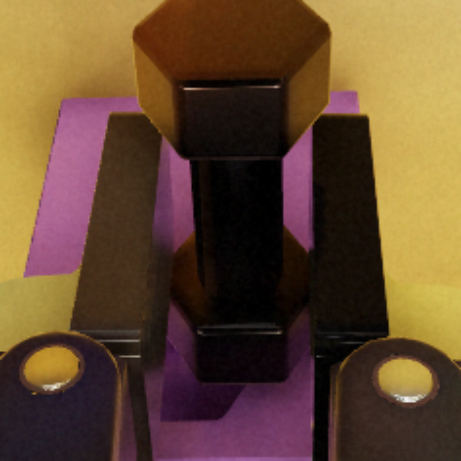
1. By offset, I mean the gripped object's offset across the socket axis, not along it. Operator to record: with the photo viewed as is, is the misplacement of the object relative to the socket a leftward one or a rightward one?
Rightward

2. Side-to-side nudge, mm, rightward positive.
-9.5 mm
